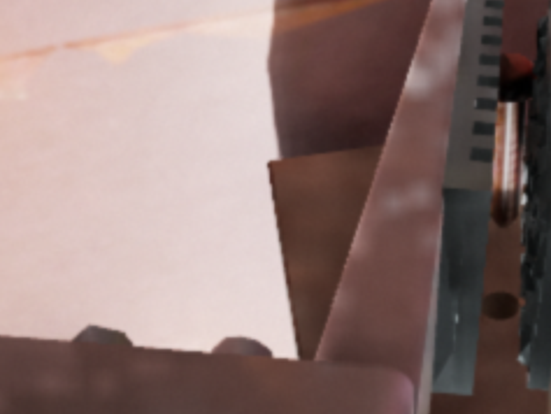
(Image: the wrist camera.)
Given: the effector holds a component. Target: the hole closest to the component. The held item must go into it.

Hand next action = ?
Shift the component 1.9 mm towards the camera. Then push it straight in.
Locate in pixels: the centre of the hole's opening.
(500, 305)
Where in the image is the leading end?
(503, 222)
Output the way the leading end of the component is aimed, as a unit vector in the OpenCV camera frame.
[-0.02, 0.76, 0.65]
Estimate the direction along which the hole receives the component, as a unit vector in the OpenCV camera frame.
[-0.03, 0.77, 0.64]
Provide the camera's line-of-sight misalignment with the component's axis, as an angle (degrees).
47
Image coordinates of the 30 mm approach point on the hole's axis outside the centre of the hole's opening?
(508, 125)
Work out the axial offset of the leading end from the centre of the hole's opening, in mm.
13.3
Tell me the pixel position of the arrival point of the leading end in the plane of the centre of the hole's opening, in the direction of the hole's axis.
(500, 295)
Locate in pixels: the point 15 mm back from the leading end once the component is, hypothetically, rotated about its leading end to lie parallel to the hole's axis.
(508, 127)
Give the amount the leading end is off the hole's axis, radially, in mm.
1.9
